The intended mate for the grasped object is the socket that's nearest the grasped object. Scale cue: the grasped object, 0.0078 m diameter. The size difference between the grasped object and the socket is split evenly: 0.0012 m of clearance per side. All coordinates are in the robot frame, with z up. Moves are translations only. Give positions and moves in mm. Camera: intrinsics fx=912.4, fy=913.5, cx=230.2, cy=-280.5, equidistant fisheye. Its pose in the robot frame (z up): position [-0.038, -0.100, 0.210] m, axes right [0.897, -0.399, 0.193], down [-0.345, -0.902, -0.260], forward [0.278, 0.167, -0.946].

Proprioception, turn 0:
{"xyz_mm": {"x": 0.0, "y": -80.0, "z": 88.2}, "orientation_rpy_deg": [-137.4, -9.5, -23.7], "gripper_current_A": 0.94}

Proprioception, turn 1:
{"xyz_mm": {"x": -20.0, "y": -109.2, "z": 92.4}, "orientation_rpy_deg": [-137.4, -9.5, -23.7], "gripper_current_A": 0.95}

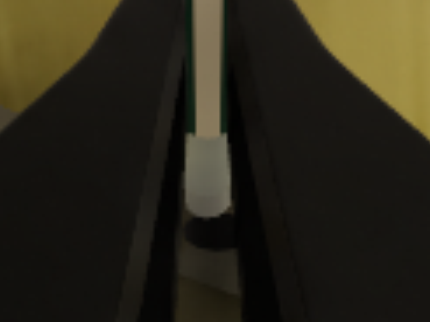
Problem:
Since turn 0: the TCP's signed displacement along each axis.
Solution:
{"x": -20.0, "y": -29.2, "z": 4.2}
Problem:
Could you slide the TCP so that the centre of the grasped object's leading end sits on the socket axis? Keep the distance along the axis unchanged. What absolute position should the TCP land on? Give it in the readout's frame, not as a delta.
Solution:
{"x": -19.4, "y": -110.4, "z": 95.2}
